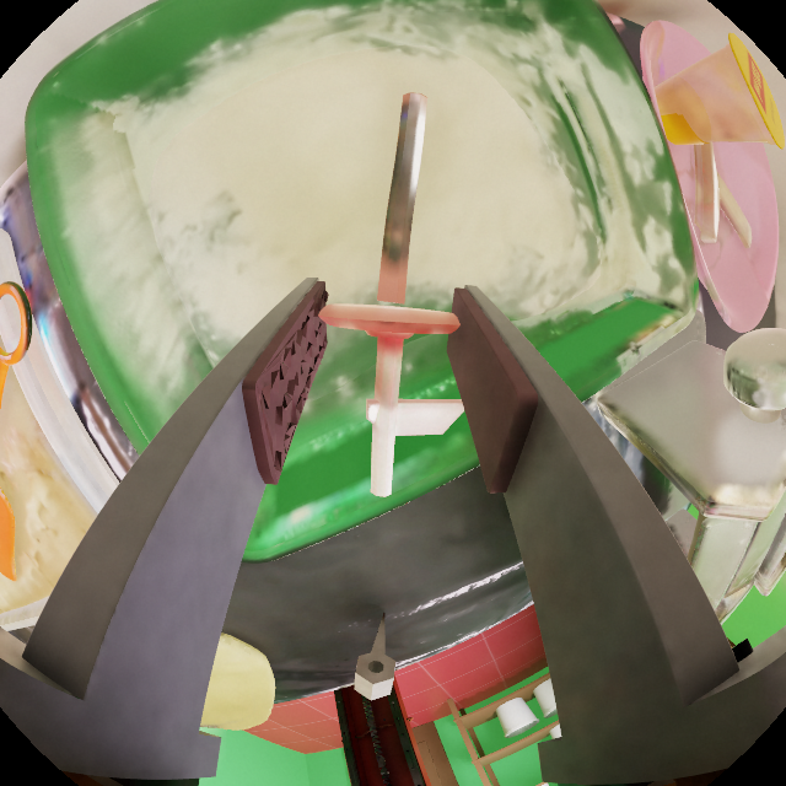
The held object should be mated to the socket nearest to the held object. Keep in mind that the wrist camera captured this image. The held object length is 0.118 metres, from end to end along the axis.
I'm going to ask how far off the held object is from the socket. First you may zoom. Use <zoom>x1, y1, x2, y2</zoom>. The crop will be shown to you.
<zoom>170, 316, 640, 786</zoom>
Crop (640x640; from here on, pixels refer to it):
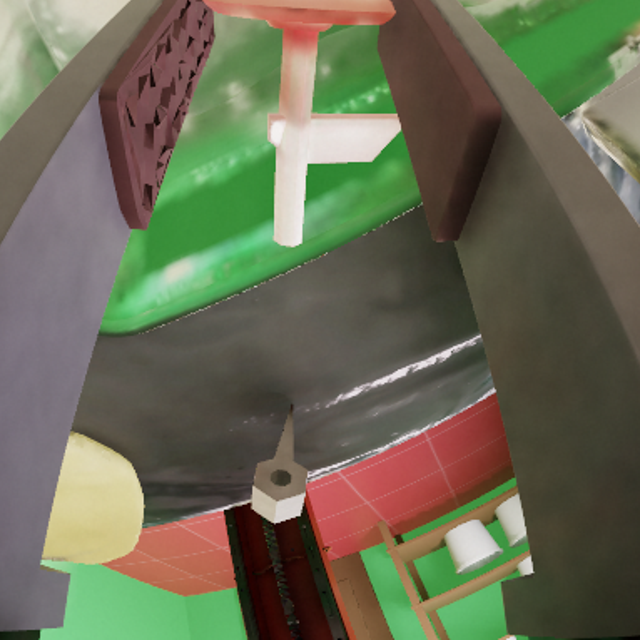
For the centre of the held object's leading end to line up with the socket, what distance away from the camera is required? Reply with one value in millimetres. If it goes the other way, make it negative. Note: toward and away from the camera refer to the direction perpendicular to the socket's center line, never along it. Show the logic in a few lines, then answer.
Leading end at [287, 239], socket at [280, 477]
Gap along the axis ≈ 117.6 mm
Pushed straight in, it lands at [265, 486]
Its miss has a component of 10.6 px toward the camera
Scale that way ≈ 2.07 px/mm
Offset = 10.6 / 2.07 = 5.1 mm
So: 5.1
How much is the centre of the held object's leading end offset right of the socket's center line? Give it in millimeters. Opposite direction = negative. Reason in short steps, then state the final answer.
Leading end at [287, 239], socket at [280, 477]
Gap along the axis ≈ 117.6 mm
Pushed straight in, it lands at [265, 486]
Its miss has a component of 14.5 px left
Scale that way ≈ 2.63 px/mm
Offset = 14.5 / 2.63 = 5.5 mm
So: -5.5
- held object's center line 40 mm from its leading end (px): [300, 68]
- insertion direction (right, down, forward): [-0.09, 0.96, 0.26]
